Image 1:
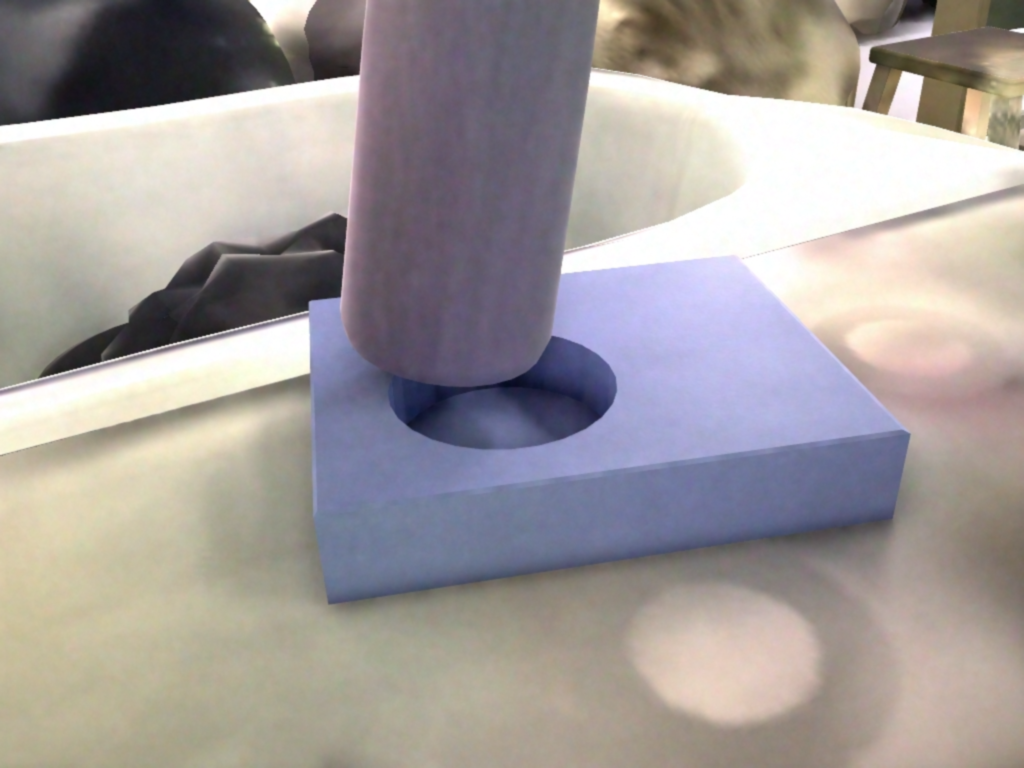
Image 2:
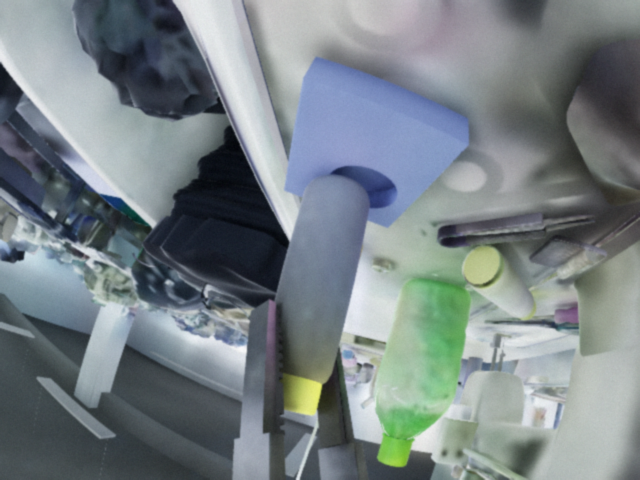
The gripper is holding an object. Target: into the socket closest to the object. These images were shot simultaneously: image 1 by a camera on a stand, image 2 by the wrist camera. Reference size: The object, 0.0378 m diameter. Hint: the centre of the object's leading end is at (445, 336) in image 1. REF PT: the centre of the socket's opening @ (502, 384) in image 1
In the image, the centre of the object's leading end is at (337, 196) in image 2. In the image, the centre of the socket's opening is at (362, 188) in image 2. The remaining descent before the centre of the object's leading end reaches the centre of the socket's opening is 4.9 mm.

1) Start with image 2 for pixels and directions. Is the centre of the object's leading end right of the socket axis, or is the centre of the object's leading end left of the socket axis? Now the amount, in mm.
left, 12 mm
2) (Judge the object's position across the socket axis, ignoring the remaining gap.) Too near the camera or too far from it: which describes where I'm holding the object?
Too far from it.
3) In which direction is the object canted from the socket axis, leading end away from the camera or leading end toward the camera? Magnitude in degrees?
away, 9.0 deg
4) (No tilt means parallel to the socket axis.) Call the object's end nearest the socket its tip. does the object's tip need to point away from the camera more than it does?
no
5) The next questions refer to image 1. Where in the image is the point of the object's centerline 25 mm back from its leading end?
(459, 207)
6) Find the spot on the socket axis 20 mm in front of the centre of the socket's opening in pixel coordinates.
(498, 280)
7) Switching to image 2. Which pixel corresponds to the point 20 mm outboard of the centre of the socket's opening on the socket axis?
(353, 219)
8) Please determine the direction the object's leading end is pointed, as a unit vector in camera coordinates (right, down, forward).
[0.21, -0.83, 0.52]
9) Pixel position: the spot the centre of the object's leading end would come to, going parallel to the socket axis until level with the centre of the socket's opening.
(339, 189)
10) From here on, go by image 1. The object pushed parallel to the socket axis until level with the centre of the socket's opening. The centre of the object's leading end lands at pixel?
(446, 359)
